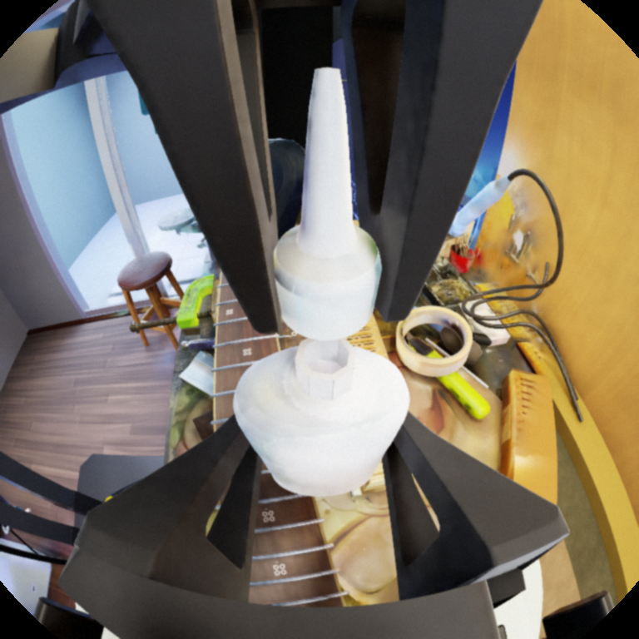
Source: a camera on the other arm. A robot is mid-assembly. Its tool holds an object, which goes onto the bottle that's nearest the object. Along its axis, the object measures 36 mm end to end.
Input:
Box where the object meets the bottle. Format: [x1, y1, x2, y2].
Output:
[180, 70, 550, 440]
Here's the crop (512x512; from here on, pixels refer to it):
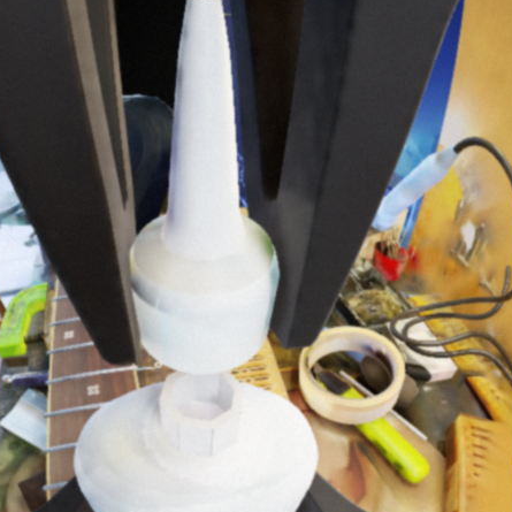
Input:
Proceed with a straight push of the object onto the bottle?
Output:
Not yet. Tilt the object's rear end 8° farther from the camera, pivoting on its leading end. Shift the object 2.2 mm closer to the camera. Then push it straight on.
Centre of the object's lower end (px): (202, 318)
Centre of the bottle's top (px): (202, 394)
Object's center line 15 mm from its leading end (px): (203, 217)
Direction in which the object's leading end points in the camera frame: [0.01, 0.60, 0.80]
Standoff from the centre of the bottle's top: 12.5 mm
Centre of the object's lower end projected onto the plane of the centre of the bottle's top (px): (201, 382)
